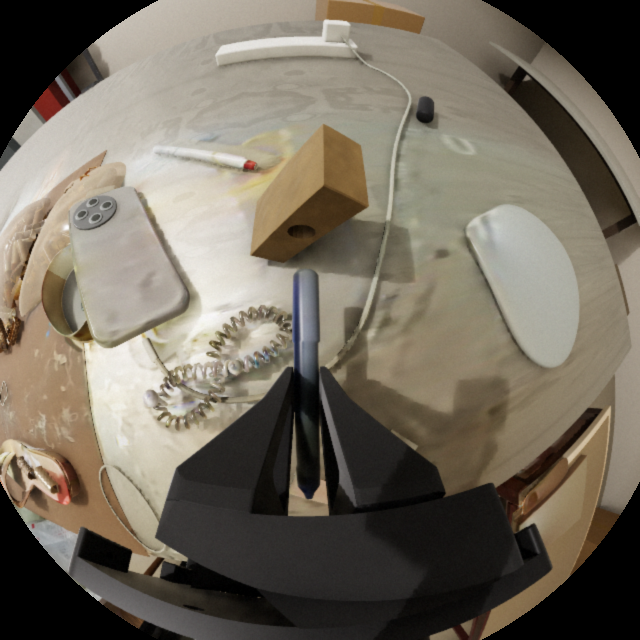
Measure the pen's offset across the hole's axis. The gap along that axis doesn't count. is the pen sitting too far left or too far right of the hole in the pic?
too far right
